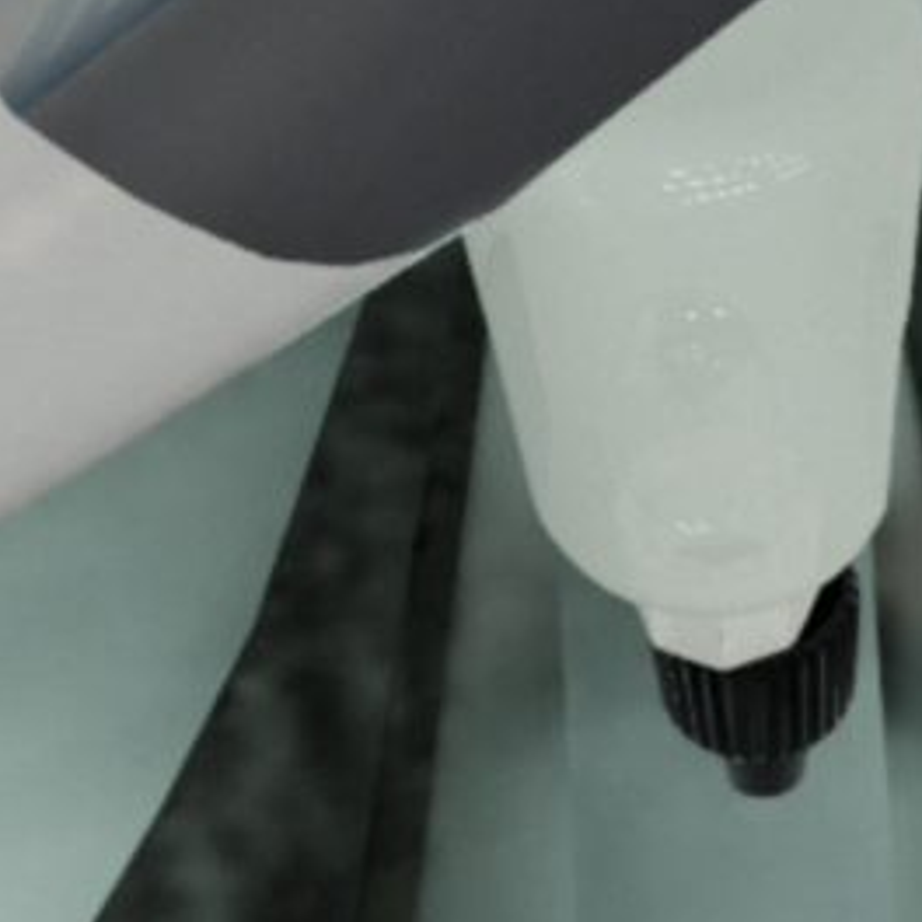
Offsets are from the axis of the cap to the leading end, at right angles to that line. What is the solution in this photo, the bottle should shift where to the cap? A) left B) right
B
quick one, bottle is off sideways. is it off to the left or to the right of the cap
to the left
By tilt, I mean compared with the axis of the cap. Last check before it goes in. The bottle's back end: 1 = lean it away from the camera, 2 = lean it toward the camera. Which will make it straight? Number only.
1
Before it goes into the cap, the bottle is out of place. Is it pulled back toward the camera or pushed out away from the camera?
Pulled back
